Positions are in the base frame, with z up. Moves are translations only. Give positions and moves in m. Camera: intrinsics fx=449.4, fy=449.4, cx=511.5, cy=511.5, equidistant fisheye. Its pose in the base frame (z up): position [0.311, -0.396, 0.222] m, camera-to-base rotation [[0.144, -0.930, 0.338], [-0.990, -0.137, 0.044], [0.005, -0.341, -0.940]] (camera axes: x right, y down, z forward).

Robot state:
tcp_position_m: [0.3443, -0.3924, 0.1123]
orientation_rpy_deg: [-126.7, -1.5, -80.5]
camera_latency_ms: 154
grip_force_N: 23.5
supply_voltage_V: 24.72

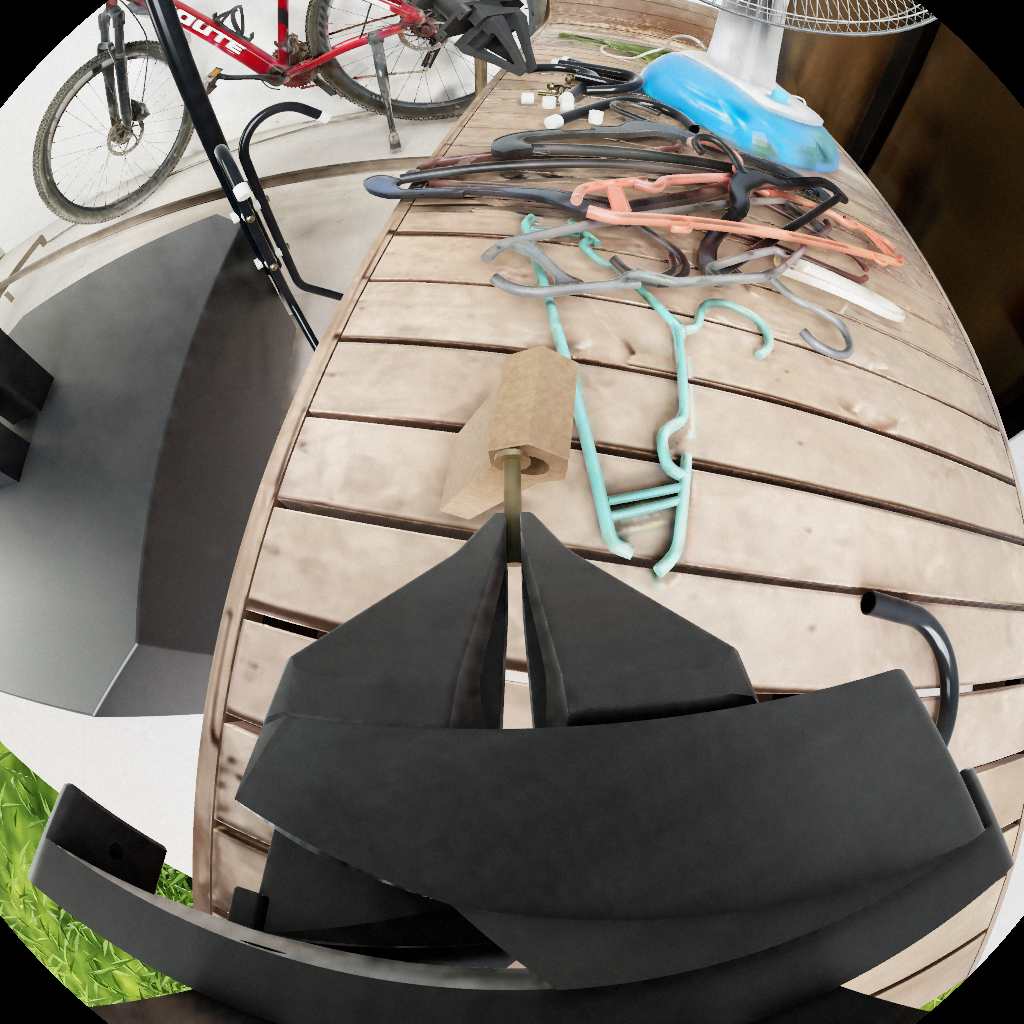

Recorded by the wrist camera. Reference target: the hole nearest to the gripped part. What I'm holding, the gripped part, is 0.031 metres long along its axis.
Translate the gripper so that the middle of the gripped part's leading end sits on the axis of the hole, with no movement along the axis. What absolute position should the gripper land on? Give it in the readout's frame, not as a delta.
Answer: [0.3443, -0.3971, 0.1046]
